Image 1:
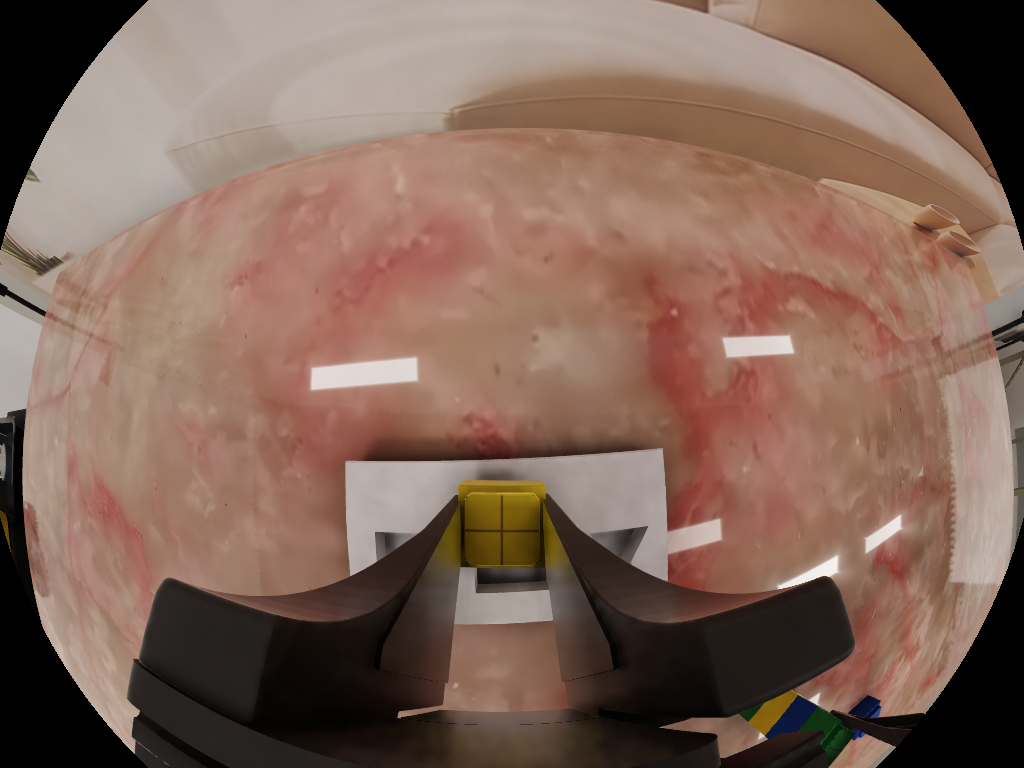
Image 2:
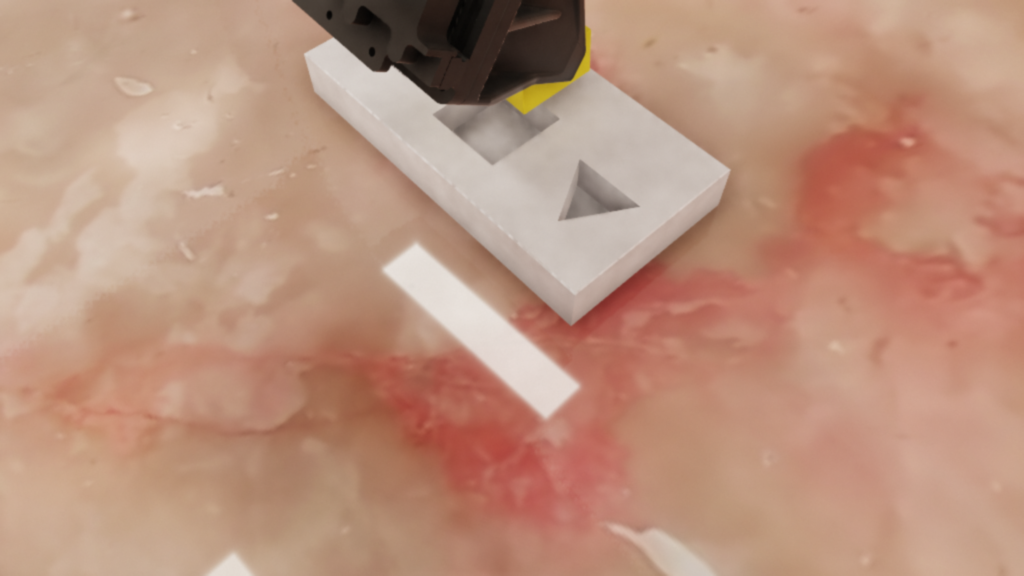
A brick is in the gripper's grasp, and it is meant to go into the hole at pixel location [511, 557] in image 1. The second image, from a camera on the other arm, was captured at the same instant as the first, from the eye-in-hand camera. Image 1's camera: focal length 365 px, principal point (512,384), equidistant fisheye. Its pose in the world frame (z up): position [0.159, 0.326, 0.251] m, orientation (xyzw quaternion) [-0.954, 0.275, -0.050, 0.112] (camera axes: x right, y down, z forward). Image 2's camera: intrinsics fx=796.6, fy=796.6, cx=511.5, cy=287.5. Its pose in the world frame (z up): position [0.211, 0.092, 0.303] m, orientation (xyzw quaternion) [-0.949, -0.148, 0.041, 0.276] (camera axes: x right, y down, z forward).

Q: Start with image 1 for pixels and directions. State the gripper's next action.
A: Swing the brick's back end 4° toward the top of the picture, pivoting on its leading end. Turn it 3° anticlockwise, as seen from its back end. Move the brick 4.0 mm to the right and 19.2 mm toward the bottom of the picture. Then push it straight in.
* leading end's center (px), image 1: (502,518)
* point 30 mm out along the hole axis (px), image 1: (514,575)
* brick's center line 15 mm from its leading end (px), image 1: (502,525)
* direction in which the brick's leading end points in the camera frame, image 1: [-0.02, 0.17, 0.99]
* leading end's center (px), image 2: (529,69)
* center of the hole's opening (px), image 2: (496,116)
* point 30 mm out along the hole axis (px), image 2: (494,52)
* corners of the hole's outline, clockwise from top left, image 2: (432,114), (499,71), (560,119), (492,165)
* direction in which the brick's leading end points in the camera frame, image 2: [0.06, 0.51, 0.86]
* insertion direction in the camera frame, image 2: [0.00, 0.54, 0.84]
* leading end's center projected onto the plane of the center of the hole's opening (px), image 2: (528,87)
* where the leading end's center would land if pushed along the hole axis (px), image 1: (502,515)
